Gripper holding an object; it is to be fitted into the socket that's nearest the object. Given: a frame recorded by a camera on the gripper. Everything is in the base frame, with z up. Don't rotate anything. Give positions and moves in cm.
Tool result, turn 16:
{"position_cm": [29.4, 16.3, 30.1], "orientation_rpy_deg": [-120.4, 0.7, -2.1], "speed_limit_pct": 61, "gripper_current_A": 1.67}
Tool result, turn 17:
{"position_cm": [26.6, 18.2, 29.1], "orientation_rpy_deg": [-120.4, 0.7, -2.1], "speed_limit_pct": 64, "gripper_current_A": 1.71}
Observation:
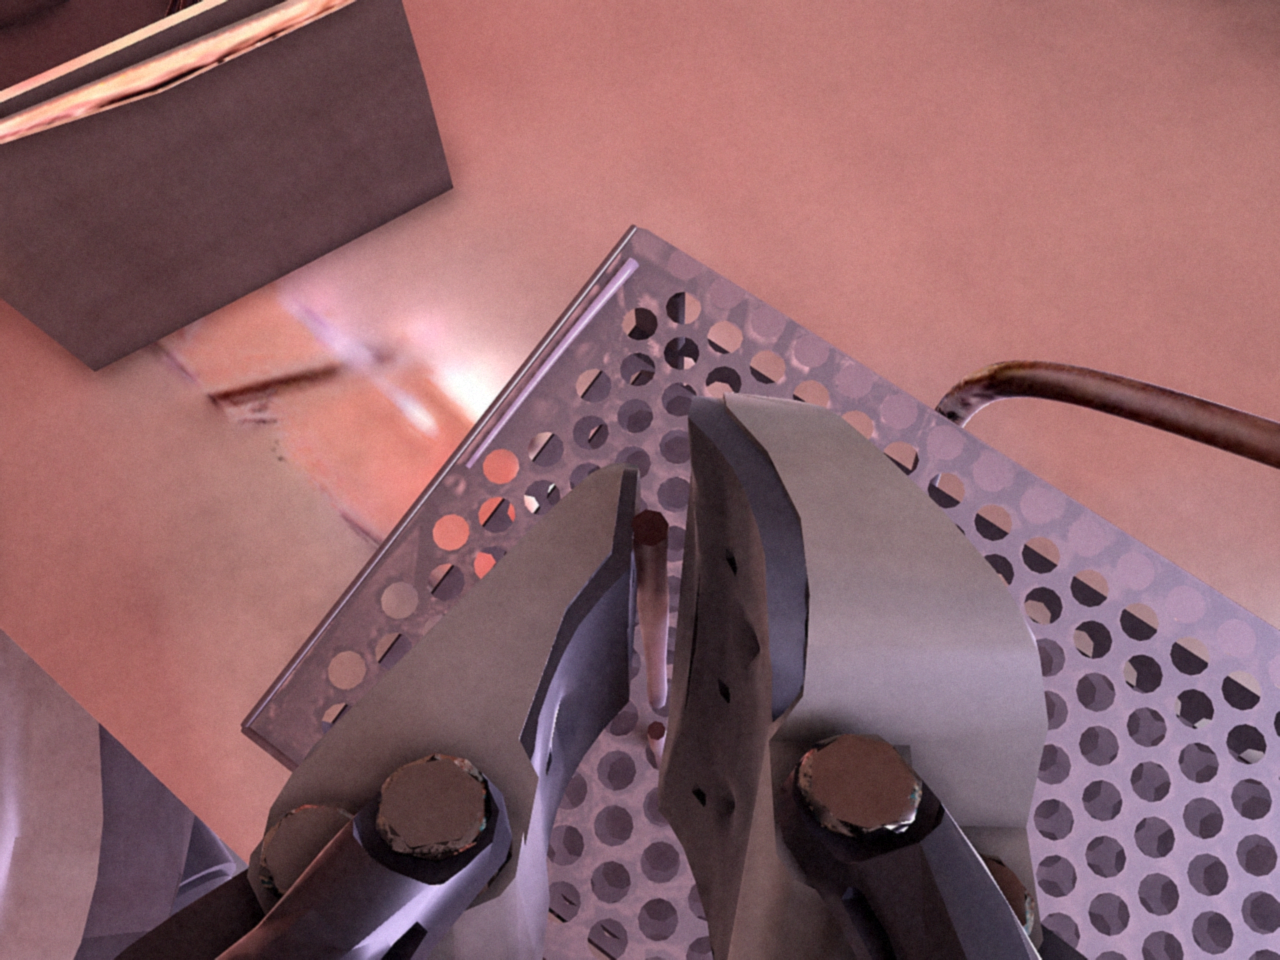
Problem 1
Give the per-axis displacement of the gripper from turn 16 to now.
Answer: [-2.8, 1.9, -1.0]
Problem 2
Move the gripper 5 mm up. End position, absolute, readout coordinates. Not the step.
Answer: [26.6, 18.2, 29.6]
